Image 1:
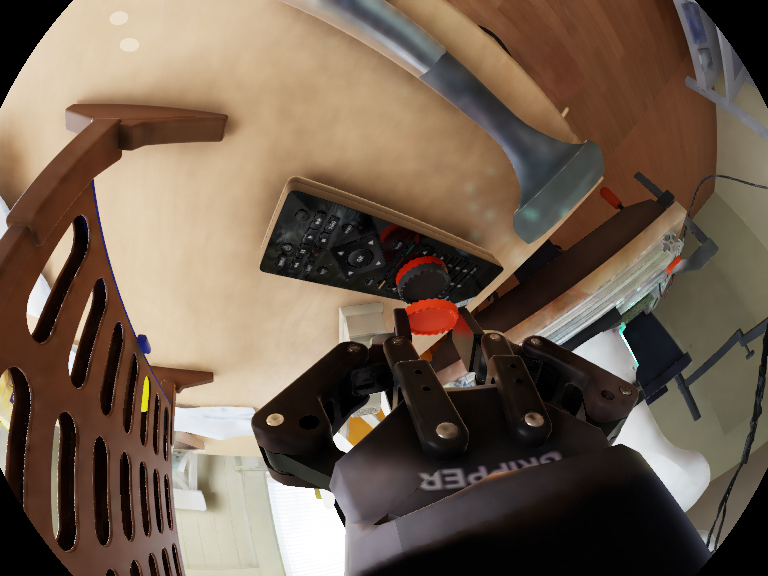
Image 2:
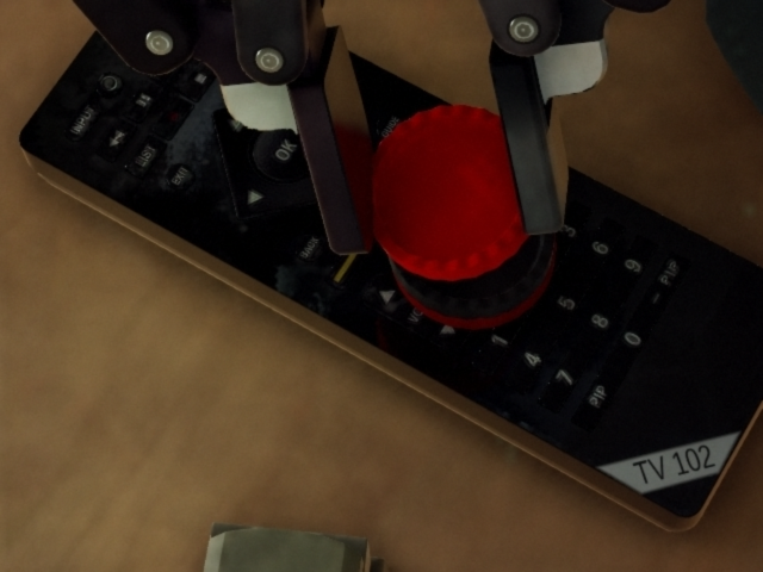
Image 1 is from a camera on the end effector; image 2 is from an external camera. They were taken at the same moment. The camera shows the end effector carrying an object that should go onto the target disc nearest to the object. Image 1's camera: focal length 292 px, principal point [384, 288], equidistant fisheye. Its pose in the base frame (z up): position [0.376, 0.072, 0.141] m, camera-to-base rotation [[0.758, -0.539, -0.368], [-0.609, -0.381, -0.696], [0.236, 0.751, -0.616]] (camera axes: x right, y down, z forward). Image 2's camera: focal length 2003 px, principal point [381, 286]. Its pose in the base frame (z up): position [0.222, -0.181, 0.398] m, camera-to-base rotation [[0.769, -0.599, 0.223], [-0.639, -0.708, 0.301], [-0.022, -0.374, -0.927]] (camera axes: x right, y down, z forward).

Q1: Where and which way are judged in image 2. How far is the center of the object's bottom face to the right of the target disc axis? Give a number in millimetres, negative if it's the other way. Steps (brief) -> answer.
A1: Leading end at [455, 198], target disc at [470, 230]
Gap along the axis ≈ 17.5 mm
Pushed straight on, it lands at [454, 235]
Its miss has a component of 15.8 px left
Scale that way ≈ 5.12 px/mm
Offset = 15.8 / 5.12 = 3.1 mm
So: -3.1
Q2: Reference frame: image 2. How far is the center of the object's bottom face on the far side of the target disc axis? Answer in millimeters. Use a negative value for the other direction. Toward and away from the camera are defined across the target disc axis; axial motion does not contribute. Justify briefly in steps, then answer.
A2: Image 2: leading end at [455, 198], target disc at [470, 230]
Image 1: leading end at [430, 313], target disc at [425, 288]
Let g be the gap along the axis, d the offset away from image 2's camera, and s the offset to the right in image 2
s ≈ -3.1 mm
In image 2 it looks 5.9 mm out along the axis: 0.4 g + 0.92 d + 0.01 s = 5.9
In image 1 it looks 14.2 mm out along the axis: 0.82 g - 0.52 d + 0.24 s = 14.2
Solving: g = 17.5 mm, d = -1.2 mm
So: -1.2
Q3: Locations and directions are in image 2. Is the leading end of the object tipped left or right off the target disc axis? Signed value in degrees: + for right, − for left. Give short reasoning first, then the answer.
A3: Leading end at [455, 198]
10 mm back along its center line: [444, 179]
If it were straight, that would be at [456, 175]
The difference has a component of 11.7 px left
At about 5.47 px/mm, that's 11.7 / 5.47 = 2.1 mm
Its rear end leans asin(2.1 / 10) = 12° that way, so its leading end points right
So: 12
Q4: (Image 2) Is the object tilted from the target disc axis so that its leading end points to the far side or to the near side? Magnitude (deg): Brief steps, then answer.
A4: Leading end at [455, 198]
10 mm back along its center line: [444, 179]
If it were straight, that would be at [456, 175]
The difference has a component of 4.1 px to the near side
At about 4.96 px/mm, that's 4.1 / 4.96 = 0.8 mm
Its rear end leans asin(0.8 / 10) = 5° that way, so its leading end points to the far side
So: Far side, 5°
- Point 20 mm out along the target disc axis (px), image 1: [436, 315]
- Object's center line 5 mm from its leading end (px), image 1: [430, 321]
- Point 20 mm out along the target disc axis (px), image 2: [472, 187]
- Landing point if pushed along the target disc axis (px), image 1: [420, 290]
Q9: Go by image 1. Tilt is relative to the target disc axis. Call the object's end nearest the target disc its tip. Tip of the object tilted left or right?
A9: Right
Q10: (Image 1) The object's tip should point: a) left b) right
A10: a
